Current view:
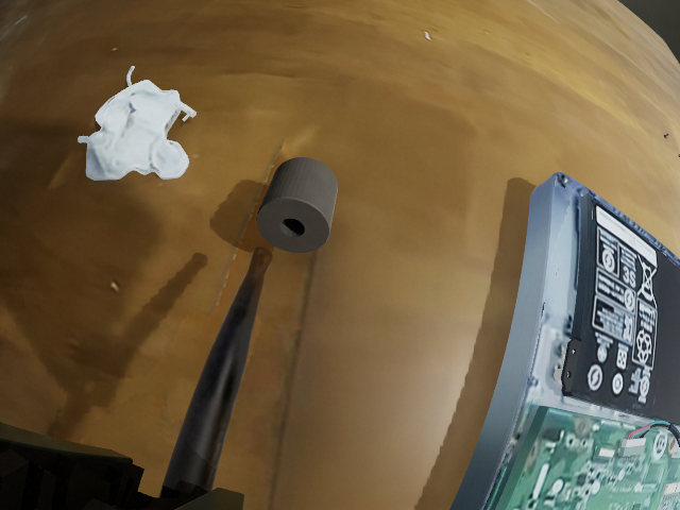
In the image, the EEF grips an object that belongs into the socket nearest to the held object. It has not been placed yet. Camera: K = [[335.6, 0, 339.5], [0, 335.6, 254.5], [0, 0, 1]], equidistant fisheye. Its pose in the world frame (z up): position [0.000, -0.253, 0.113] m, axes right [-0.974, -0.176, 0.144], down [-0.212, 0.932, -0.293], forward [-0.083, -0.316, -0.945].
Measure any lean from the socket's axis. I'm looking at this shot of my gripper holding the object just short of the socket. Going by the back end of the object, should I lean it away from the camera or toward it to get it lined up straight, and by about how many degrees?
Away from the camera, 10.1°

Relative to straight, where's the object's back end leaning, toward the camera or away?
It's leaning toward the camera.

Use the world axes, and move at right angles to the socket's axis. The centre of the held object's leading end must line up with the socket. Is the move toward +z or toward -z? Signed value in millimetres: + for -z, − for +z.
2.8

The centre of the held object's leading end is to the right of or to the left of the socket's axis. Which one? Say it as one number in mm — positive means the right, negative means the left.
-5.1

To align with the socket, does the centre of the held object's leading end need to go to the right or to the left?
Right

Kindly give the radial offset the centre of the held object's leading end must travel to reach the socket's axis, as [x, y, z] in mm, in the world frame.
[-4.8, 1.2, -2.8]

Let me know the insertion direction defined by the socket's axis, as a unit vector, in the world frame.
[0.00, -0.92, -0.39]

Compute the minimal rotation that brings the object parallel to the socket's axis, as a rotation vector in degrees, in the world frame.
[-10, 0, 0]

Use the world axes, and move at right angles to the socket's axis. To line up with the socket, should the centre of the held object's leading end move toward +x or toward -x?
-x

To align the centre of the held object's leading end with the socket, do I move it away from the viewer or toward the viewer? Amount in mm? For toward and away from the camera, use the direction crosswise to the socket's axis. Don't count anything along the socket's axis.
Away, 2.3 mm

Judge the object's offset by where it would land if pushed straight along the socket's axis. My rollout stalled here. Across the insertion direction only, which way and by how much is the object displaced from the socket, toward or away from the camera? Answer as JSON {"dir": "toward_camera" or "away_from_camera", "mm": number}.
{"dir": "toward_camera", "mm": 2.3}
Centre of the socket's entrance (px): (292, 227)
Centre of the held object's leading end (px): (262, 255)
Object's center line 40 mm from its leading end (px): (208, 407)
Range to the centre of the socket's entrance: 9.2 cm
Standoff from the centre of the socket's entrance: 14.0 mm
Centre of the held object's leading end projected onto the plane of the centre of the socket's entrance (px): (276, 216)
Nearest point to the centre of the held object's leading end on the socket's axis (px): (280, 267)
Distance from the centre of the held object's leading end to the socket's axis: 5.6 mm
